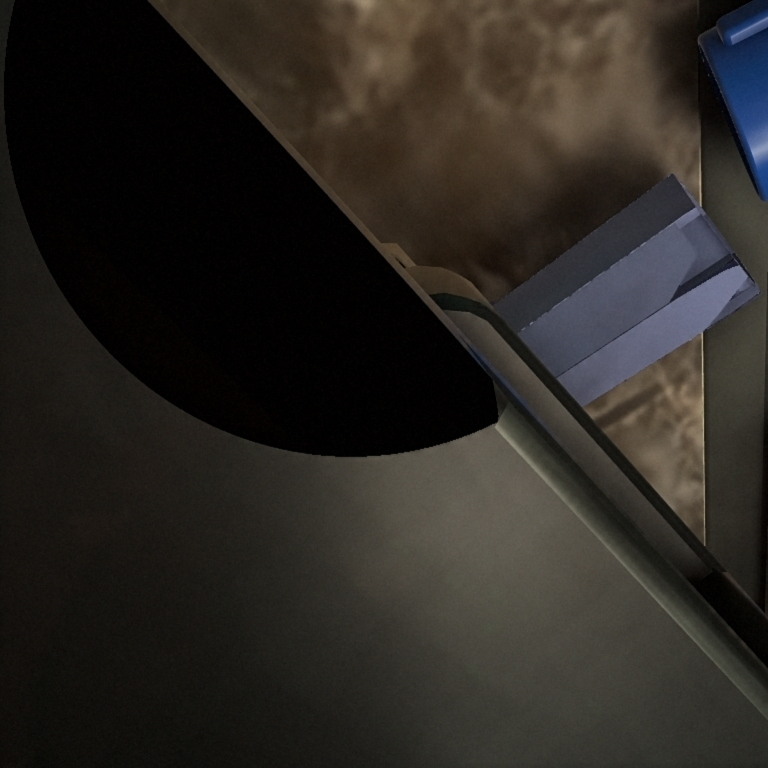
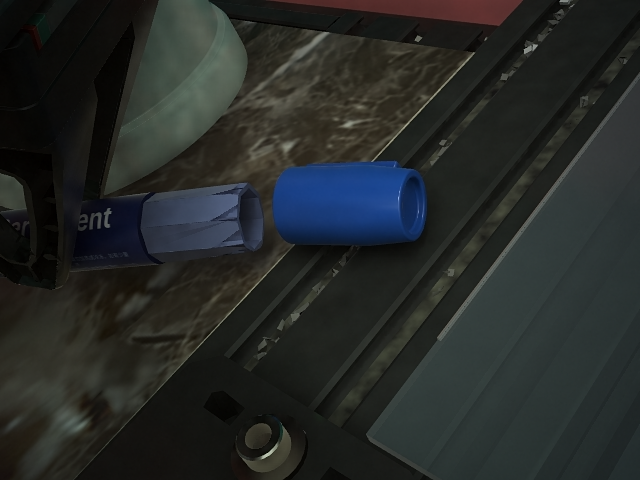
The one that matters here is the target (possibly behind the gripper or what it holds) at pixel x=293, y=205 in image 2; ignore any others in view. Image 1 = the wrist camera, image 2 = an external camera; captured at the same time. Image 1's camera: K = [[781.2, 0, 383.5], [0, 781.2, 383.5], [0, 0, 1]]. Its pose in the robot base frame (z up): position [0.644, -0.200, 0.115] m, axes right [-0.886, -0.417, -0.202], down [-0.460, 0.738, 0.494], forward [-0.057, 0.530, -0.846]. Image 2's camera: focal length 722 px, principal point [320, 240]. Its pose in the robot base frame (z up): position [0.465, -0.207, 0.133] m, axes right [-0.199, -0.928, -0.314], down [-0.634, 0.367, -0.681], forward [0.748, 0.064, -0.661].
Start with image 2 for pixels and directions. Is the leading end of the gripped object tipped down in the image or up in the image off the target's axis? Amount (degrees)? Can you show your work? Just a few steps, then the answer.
Leading end at [251, 218]
50 mm back along its center line: [88, 235]
If it were straight, that would be at [112, 216]
The difference has a component of 17.8 px down in the image
At about 3.48 px/mm, that's 17.8 / 3.48 = 5.1 mm
Its tail end leans asin(5.1 / 50) = 6° that way, so its leading end points up in the image
Answer: up, 6 degrees

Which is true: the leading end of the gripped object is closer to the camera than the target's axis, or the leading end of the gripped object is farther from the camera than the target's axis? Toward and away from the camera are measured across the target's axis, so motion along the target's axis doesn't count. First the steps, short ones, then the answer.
Image 2: leading end at [251, 218], target at [293, 205]
Image 1: leading end at [718, 232], target at [729, 120]
Let g be the gap along the axis, d the offset away from image 2's camera, and s the offset downward in image 2
s ≈ 3.3 mm
In image 2 it looks 10.7 mm out along the axis: 0.85 g - 0.53 d + 0.01 s = 10.7
In image 1 it looks 11.4 mm across the axis (down is positive): -0.87 d + 0.5 s = 11.4
Solving: g = 5.6 mm, d = -11.2 mm
Answer: closer

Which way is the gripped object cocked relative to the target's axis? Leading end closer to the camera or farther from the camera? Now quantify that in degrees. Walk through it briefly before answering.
Leading end at [251, 218]
50 mm back along its center line: [88, 235]
If it were straight, that would be at [112, 216]
The difference has a component of 26.8 px closer to the camera
At about 2.65 px/mm, that's 26.8 / 2.65 = 10.1 mm
Its tail end leans asin(10.1 / 50) = 12° that way, so its leading end points farther from the camera
Answer: farther, 12 degrees

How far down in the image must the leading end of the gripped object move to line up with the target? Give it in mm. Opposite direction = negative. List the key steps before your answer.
Leading end at [251, 218], target at [293, 205]
Gap along the axis ≈ 5.5 mm
Pushed straight in, it lands at [269, 218]
Its miss has a component of 12.5 px down in the image
Scale that way ≈ 3.82 px/mm
Offset = 12.5 / 3.82 = 3.3 mm
Answer: -3.3
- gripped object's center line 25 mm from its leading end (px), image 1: [547, 348]
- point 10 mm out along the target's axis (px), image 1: [646, 160]
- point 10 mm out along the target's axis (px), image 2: [262, 205]
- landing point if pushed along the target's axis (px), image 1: [766, 212]
